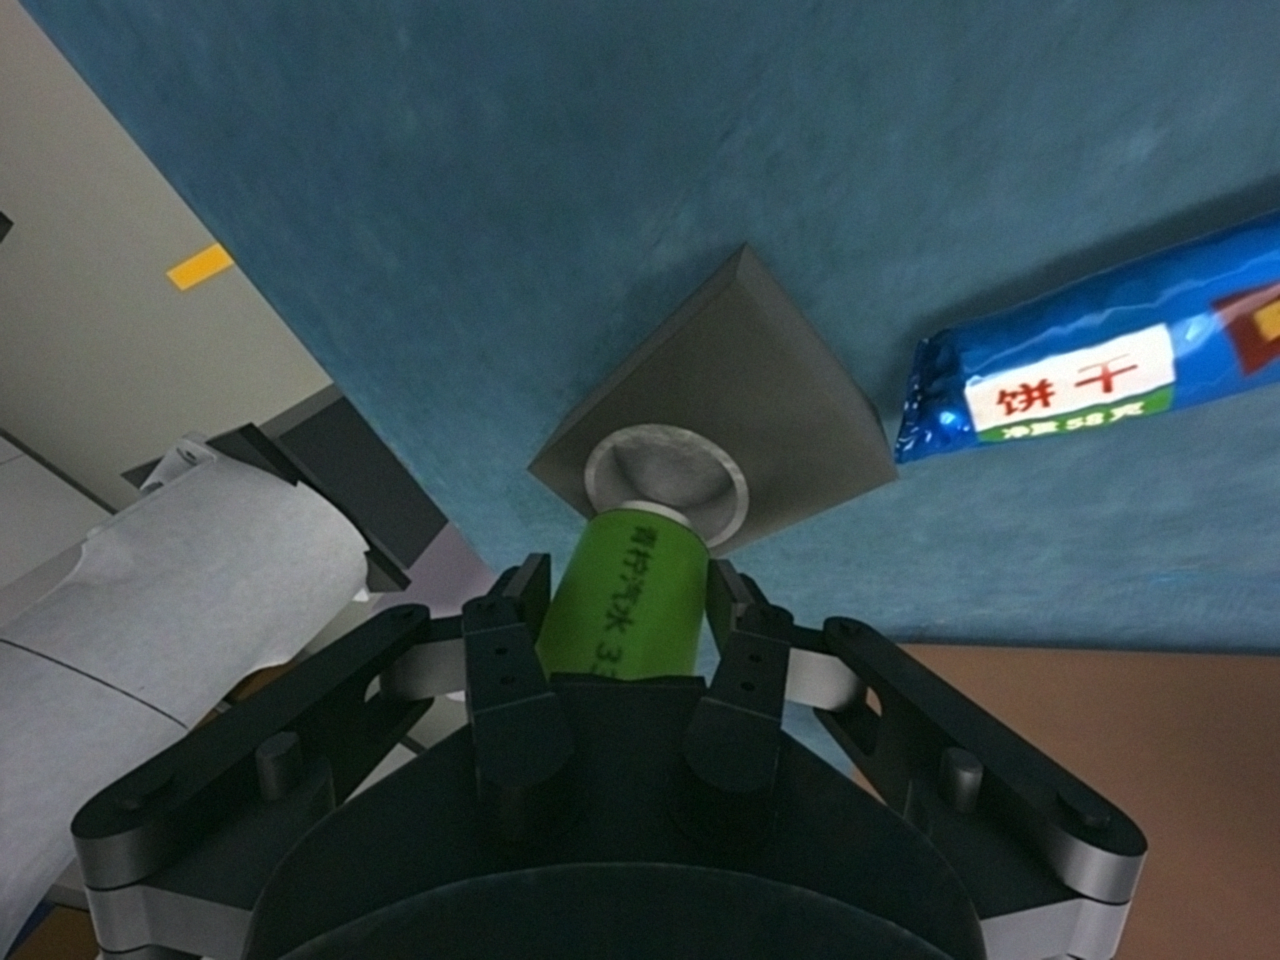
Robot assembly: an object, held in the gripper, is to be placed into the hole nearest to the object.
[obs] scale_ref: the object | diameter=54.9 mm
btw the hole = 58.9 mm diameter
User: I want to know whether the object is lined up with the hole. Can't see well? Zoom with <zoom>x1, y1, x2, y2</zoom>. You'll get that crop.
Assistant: <zoom>380, 140, 830, 590</zoom>
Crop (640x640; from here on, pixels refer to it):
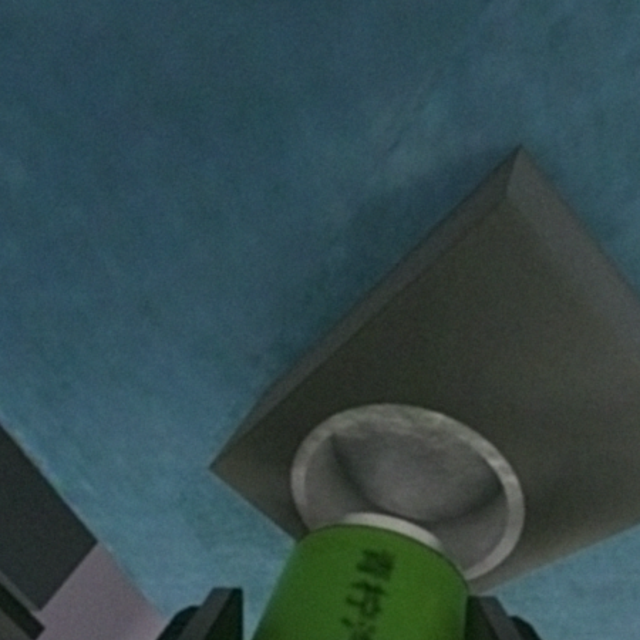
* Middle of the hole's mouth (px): (402, 505)
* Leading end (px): (382, 568)
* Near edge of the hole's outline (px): (428, 424)
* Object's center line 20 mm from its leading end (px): (365, 625)
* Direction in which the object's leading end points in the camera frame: [0.24, -0.69, 0.68]
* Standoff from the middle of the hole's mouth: 6.5 mm
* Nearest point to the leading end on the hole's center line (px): (398, 520)
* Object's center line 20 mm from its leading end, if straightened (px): (365, 621)
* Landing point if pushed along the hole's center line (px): (387, 552)
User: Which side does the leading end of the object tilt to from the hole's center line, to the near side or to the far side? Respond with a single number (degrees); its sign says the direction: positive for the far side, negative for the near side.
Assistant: -5.3
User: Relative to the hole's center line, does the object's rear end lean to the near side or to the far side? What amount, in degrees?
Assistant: Far side, 5.3 degrees
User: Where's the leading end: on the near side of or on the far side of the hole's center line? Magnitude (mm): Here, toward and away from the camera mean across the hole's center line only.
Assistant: Far side, 21.0 mm
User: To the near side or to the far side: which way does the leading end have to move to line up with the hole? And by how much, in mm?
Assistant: Near side, 21.0 mm
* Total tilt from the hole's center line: 5.5 degrees
